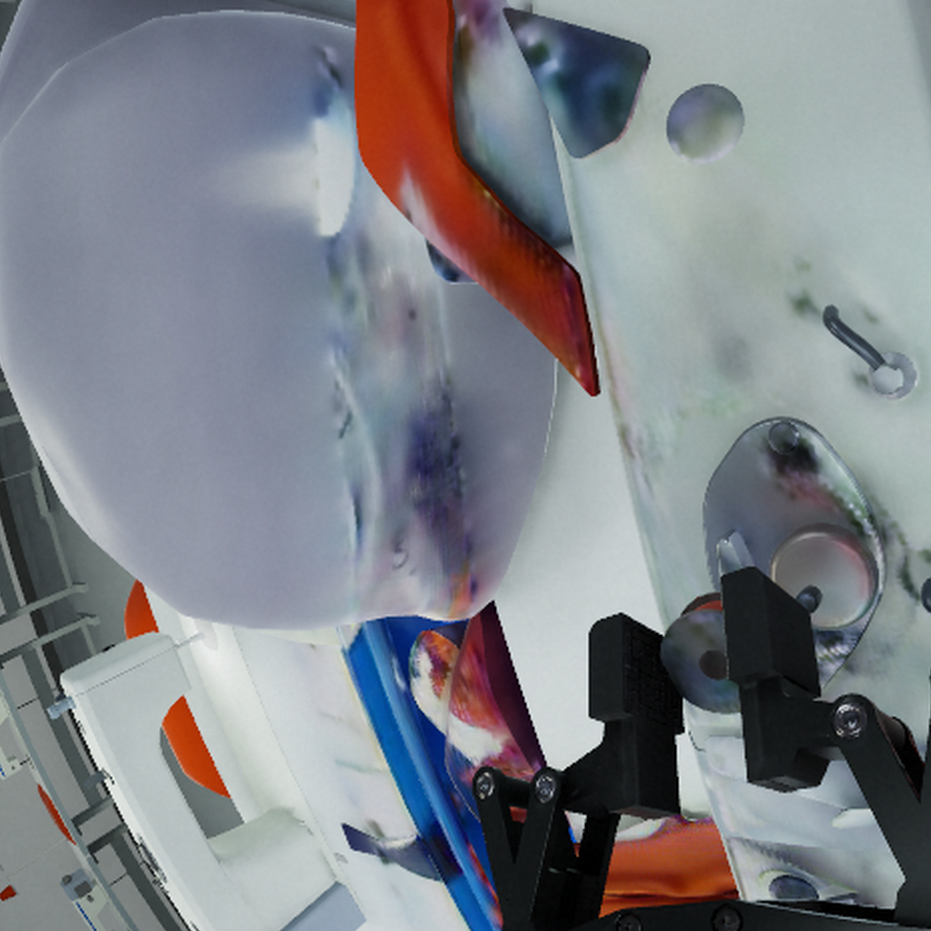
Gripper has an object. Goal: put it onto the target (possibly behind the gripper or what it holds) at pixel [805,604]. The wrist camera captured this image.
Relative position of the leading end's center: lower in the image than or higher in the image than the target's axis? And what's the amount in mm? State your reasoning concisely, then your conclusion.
Leading end at [731, 642], target at [805, 604]
Gap along the axis ≈ 34.9 mm
Pushed straight on, it lands at [784, 573]
Its miss has a component of 27.9 px up in the image
Scale that way ≈ 3.96 px/mm
Offset = 27.9 / 3.96 = 7.0 mm
Answer: 7.0 mm higher
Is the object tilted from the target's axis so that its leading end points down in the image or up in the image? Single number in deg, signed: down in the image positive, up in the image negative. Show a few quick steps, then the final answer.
Leading end at [731, 642]
10 mm back along its center line: [714, 669]
If it were straight, that would be at [710, 667]
The difference has a component of 1.0 px down in the image
At about 4.88 px/mm, that's 1.0 / 4.88 = 0.2 mm
Its rear end leans asin(0.2 / 10) = 1° that way, so its leading end points up in the image
Answer: -1
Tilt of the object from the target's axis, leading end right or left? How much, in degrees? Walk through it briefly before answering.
Leading end at [731, 642]
10 mm back along its center line: [714, 669]
If it were straight, that would be at [710, 667]
The difference has a component of 4.1 px right
At about 5.4 px/mm, that's 4.1 / 5.4 = 0.8 mm
Its rear end leans asin(0.8 / 10) = 5° that way, so its leading end points left
Answer: 5 degrees left
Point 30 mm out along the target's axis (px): [765, 666]
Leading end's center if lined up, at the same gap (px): [757, 678]
